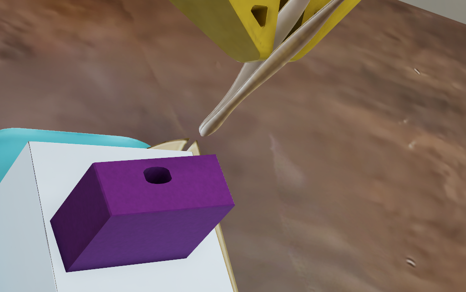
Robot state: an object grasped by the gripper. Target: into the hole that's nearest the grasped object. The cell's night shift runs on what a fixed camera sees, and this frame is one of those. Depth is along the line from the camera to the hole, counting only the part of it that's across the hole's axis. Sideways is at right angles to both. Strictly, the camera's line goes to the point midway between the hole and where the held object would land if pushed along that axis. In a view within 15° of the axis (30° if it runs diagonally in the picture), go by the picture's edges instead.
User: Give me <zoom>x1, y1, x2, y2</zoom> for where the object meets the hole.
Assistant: <zoom>120, 80, 250, 210</zoom>
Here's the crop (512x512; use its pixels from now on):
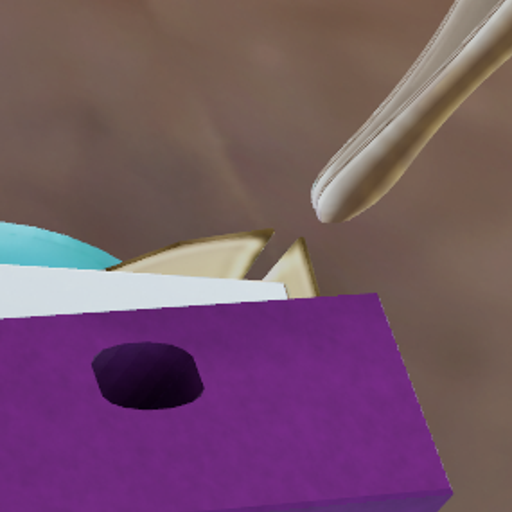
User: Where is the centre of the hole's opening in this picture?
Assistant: (147, 375)
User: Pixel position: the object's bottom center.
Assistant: (330, 210)
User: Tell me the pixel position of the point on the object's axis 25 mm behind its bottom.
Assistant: (484, 29)
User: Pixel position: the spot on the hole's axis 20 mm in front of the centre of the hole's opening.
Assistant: (255, 244)
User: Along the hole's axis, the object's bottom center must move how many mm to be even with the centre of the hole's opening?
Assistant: 25.5 mm
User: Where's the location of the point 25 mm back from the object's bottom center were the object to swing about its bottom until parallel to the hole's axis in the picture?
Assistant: (478, 30)
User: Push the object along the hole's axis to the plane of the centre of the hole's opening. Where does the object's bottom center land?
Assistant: (190, 378)
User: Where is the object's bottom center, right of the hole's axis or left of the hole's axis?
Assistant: right
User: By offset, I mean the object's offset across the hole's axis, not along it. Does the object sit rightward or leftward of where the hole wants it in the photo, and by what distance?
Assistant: Rightward, 2.8 mm
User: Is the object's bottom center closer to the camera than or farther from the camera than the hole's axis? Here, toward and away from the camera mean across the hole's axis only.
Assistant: farther
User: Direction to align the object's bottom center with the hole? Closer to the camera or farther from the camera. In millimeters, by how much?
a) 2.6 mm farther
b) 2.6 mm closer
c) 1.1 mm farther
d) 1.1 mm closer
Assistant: b
